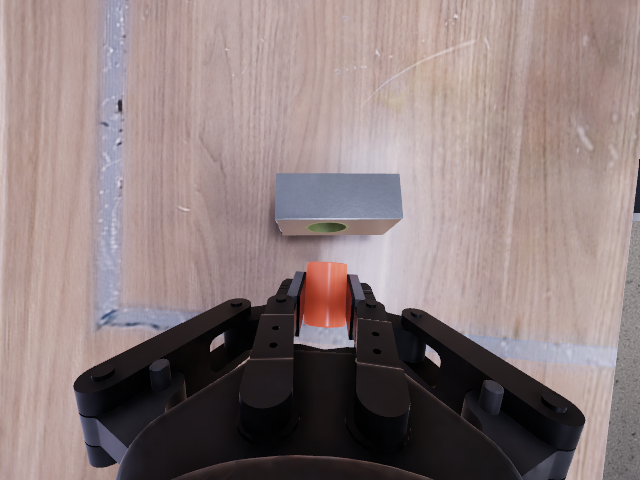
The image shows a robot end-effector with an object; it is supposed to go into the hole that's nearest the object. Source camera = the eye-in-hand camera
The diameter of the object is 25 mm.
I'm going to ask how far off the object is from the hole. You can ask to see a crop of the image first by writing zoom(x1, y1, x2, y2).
zoom(220, 170, 390, 340)
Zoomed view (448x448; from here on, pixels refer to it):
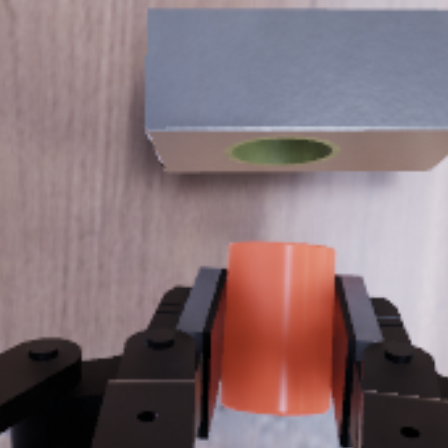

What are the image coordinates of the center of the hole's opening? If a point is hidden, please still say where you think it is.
[281, 152]

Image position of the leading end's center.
[282, 247]

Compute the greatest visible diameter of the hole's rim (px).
101

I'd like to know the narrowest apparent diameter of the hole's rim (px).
26

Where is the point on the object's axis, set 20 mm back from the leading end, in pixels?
[278, 335]

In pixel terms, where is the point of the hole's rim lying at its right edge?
[332, 151]

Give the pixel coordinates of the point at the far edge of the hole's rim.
[282, 164]

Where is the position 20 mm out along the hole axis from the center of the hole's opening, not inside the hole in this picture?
[283, 228]

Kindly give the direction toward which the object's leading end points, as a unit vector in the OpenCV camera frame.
[0.05, -0.98, 0.18]

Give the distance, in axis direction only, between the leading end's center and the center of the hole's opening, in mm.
26.5

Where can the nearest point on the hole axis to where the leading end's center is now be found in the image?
[284, 253]

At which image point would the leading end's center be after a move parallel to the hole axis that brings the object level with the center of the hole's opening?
[280, 137]

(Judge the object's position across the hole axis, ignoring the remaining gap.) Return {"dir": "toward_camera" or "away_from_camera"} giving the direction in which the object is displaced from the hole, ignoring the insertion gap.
{"dir": "toward_camera"}

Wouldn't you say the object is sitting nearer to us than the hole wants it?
Yes

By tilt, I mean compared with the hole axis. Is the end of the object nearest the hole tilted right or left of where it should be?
right

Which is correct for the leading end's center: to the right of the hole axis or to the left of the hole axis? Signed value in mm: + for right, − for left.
-0.4
